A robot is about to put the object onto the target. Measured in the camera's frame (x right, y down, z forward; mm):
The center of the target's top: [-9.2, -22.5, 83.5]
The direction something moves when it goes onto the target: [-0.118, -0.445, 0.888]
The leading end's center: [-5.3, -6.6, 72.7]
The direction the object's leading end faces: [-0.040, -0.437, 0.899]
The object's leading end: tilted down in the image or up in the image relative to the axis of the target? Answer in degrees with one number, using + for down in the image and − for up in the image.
1

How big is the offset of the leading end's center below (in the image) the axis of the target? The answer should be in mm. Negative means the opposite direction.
9

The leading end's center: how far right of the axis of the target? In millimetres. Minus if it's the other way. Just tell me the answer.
2

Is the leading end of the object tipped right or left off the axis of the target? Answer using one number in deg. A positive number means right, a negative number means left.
5
